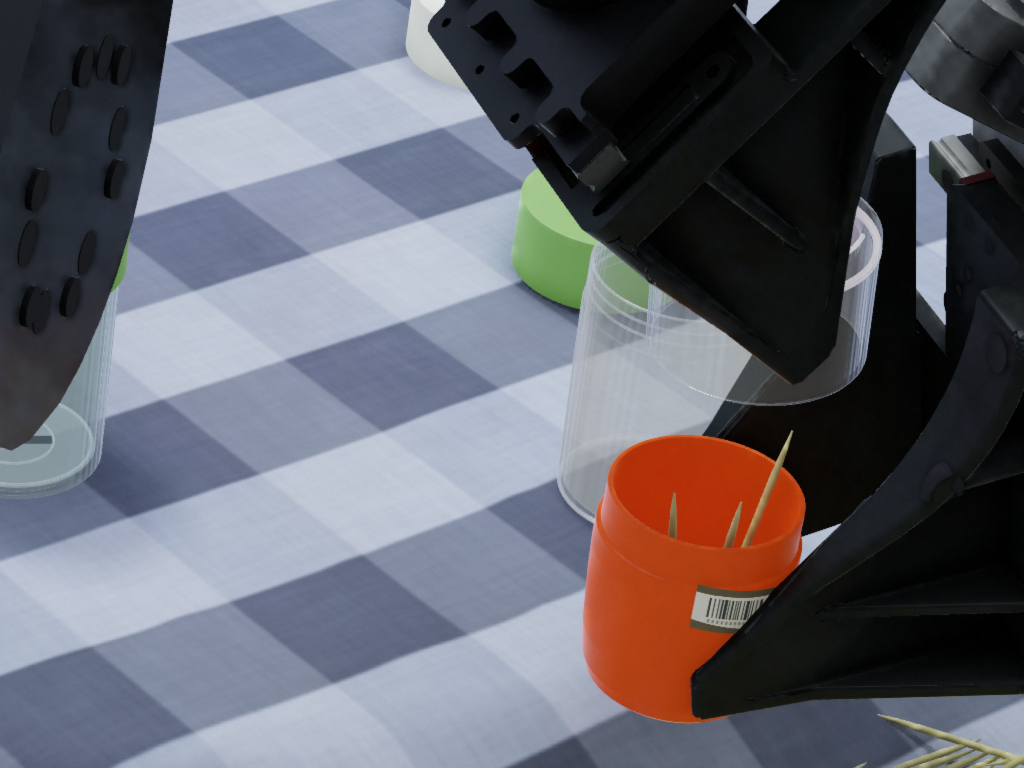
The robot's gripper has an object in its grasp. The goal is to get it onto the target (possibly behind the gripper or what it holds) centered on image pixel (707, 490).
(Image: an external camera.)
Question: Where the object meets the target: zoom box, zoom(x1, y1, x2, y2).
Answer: zoom(530, 220, 930, 620)
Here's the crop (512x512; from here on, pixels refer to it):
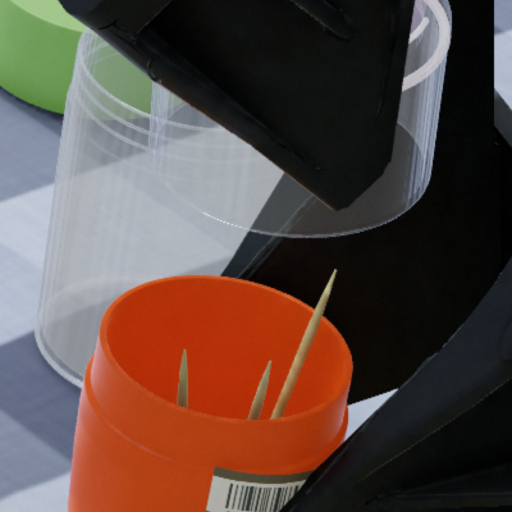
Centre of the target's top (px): (226, 346)
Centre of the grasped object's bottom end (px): (289, 159)
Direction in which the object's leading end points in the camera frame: [-0.05, 0.83, 0.56]
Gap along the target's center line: 38.1 mm
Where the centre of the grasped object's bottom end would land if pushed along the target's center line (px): (252, 342)

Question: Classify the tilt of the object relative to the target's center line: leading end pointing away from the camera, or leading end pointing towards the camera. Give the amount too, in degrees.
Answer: Away, 2°

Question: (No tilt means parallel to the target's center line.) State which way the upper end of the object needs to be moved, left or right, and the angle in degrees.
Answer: Right, 4 degrees

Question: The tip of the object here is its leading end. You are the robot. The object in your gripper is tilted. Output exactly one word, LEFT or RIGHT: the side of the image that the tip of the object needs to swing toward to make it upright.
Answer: LEFT

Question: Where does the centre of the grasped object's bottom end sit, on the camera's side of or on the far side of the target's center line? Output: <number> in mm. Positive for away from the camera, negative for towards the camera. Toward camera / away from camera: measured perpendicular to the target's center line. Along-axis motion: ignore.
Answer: 2.8

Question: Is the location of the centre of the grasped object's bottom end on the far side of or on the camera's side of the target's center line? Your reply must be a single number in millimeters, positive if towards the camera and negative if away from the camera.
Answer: -2.8
